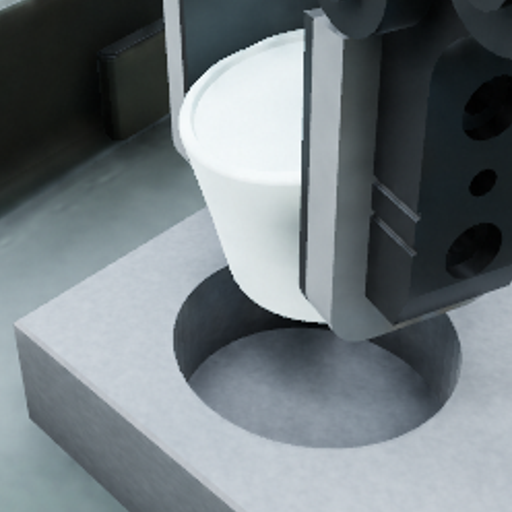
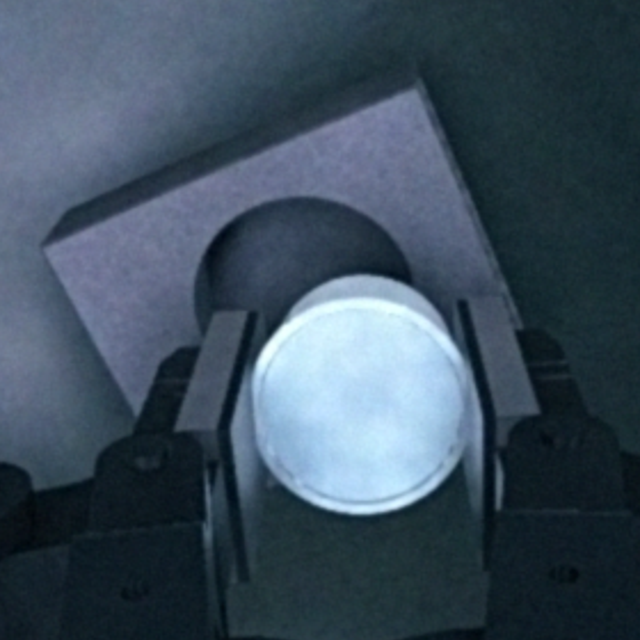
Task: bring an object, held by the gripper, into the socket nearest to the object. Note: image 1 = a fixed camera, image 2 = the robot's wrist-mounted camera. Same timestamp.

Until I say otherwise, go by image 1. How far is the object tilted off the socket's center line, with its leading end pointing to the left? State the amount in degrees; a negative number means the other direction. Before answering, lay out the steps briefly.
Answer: Leading end at (334,243)
10 mm back along its center line: (322,185)
If it were straight, that would be at (336,179)
The difference has a component of 14.7 px to the left
At about 8.29 px/mm, that's 14.7 / 8.29 = 1.8 mm
Its tail end leans asin(1.8 / 10) = 10° that way, so its leading end points to the right
So: -10
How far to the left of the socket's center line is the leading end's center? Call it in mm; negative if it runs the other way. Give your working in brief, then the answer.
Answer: Leading end at (334,243), socket at (313,337)
Gap along the axis ≈ 5.5 mm
Pushed straight in, it lands at (332,276)
Its miss has a component of 17.4 px to the right
Scale that way ≈ 8.07 px/mm
Offset = 17.4 / 8.07 = 2.2 mm
So: -2.2
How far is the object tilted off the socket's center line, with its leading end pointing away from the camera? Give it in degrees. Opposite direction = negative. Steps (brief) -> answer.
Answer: If it were straight, the object would be seen about 52° from end-on
It's seen about 46° from end-on
Its tail end leans 52 - 46 = 6° nearer to the camera, so its leading end points further from the camera
So: +6
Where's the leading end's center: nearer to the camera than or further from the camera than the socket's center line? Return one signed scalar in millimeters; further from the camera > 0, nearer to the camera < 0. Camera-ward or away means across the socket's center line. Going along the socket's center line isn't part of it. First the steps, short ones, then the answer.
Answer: Image 1: leading end at (334,243), socket at (313,337)
Image 2: leading end at (363,363), socket at (303,303)
Let g be the gap along the axis, d the offset away from image 1's camera, and s the offset to the right in image 1
s ≈ 2.2 mm
In image 1 it looks 12.1 mm out along the axis: 0.73 g + 0.68 d - 0.01 s = 12.1
In image 2 it looks 10.3 mm across the axis (right is positive): 0.94 d - 0.35 s = 10.3
Solving: g = 5.6 mm, d = 11.8 mm
So: +11.8
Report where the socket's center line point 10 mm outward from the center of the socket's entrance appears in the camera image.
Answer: (315,273)
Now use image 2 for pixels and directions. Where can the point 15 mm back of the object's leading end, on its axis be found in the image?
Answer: (361,390)
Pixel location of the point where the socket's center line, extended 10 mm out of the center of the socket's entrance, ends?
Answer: (300,330)
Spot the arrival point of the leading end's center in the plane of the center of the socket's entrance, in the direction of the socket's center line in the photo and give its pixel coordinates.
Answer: (364,348)
